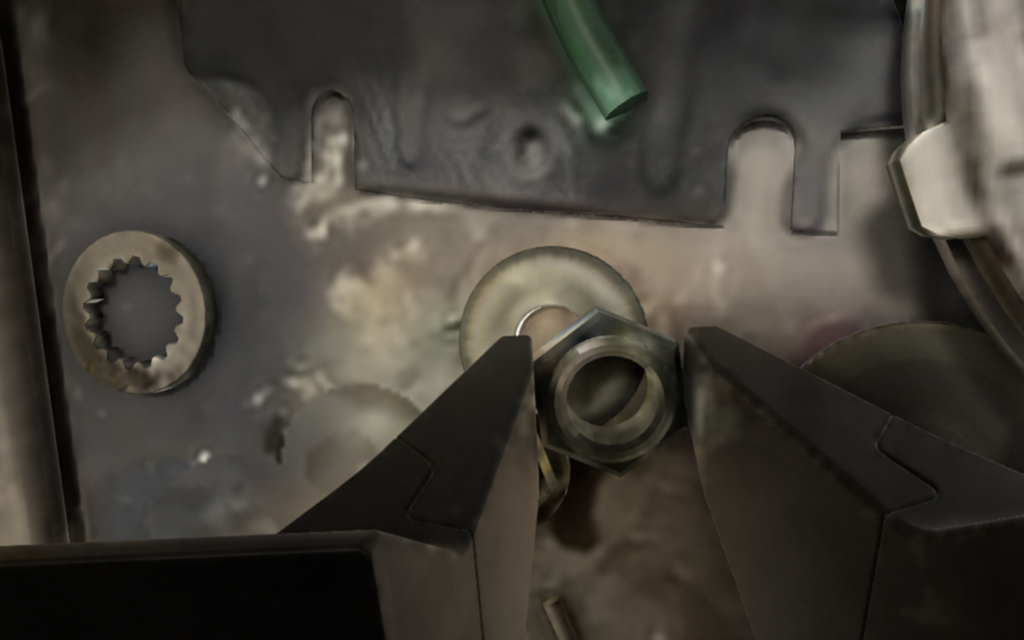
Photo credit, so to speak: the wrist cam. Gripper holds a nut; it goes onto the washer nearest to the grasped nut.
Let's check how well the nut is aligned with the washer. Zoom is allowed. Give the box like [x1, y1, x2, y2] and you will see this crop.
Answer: [350, 90, 900, 640]
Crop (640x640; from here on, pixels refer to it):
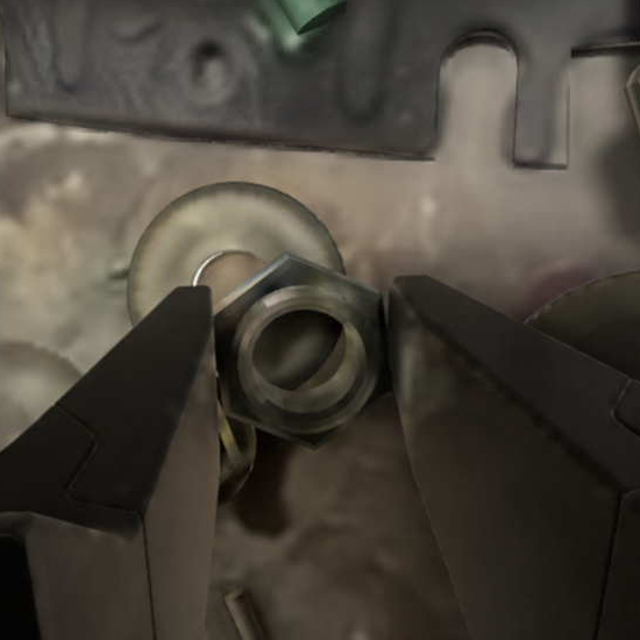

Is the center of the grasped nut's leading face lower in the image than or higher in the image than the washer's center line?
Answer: lower

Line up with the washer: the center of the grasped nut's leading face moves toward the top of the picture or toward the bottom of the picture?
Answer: up

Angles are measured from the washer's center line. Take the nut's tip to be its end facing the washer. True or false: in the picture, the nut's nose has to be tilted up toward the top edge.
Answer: False

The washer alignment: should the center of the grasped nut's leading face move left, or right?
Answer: left

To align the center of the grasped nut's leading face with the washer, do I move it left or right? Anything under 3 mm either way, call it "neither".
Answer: left

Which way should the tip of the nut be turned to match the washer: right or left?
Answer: Right

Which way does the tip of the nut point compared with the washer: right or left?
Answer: Left

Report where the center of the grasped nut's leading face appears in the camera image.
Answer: (297, 343)

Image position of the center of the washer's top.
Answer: (233, 294)

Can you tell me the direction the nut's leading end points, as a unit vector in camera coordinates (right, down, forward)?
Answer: [0.03, -0.13, 0.99]

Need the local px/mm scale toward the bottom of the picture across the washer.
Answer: 7.7

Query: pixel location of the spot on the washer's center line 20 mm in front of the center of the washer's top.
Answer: (201, 310)

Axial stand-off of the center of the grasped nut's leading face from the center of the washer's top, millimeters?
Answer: Unclear from nearly end-on: probably 3 to 16 mm. A look from the side would settle it.

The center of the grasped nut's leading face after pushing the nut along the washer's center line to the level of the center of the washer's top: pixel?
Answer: (302, 337)

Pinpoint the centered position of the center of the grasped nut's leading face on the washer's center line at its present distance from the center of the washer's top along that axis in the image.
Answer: (226, 297)

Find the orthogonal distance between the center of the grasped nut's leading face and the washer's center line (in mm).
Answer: 10 mm
